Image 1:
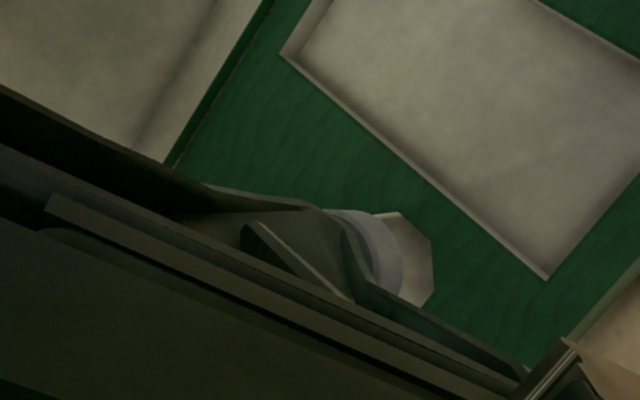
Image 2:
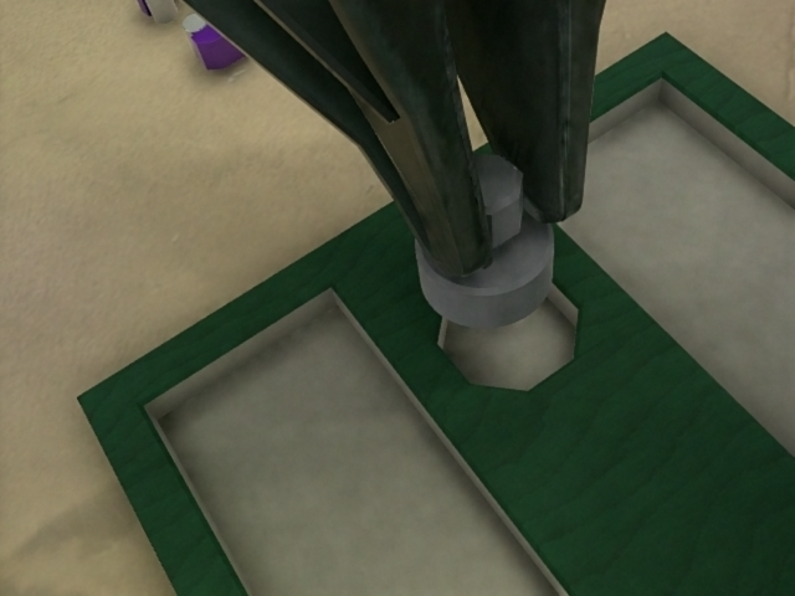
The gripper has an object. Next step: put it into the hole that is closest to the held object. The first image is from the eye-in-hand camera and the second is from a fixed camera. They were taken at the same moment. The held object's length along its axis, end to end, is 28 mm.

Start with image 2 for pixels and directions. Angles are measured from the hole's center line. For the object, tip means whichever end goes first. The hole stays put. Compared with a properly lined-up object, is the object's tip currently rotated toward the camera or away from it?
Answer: The tip is rotated 5.0° toward the camera.
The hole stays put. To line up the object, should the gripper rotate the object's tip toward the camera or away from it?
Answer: Rotate the tip 5.0° away from the camera.
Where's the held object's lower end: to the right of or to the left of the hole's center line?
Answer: left
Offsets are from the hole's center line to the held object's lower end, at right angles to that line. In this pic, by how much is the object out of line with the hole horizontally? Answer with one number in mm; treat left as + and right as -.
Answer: +4.0 mm
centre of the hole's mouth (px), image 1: (378, 270)
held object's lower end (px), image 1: (354, 267)
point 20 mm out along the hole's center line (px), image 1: (335, 267)
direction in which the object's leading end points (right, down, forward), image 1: [0.55, 0.04, 0.83]
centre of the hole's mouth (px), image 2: (507, 324)
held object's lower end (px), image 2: (485, 276)
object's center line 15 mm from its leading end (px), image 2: (483, 228)
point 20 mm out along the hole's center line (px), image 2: (506, 275)
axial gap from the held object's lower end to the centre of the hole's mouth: 18.5 mm
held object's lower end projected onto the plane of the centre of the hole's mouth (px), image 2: (489, 321)
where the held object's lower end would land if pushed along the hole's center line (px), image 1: (392, 270)
